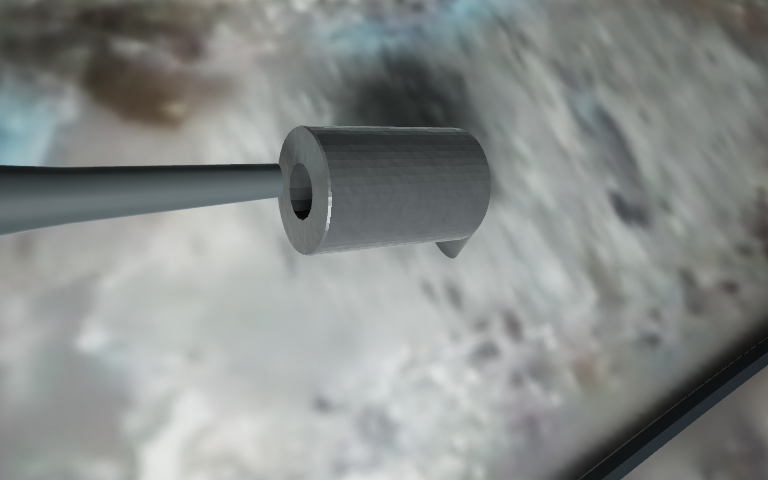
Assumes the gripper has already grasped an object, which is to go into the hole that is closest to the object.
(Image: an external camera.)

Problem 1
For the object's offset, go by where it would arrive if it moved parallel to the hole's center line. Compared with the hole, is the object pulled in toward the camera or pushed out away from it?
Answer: Pulled in
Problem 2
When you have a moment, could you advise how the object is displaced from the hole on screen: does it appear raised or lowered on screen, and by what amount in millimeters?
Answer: Raised, 3 mm
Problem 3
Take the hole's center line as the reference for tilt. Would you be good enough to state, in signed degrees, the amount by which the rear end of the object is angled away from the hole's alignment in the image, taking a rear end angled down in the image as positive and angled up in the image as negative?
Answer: +2.0°
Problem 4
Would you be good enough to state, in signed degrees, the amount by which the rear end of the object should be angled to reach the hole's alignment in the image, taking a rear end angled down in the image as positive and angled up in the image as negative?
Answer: -2.0°
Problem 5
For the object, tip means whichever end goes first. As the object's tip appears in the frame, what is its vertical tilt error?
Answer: Tip tilted up
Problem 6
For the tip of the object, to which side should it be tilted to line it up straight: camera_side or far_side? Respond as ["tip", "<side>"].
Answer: ["tip", "far_side"]
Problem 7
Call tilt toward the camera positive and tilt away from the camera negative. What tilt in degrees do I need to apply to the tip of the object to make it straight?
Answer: -4.5°
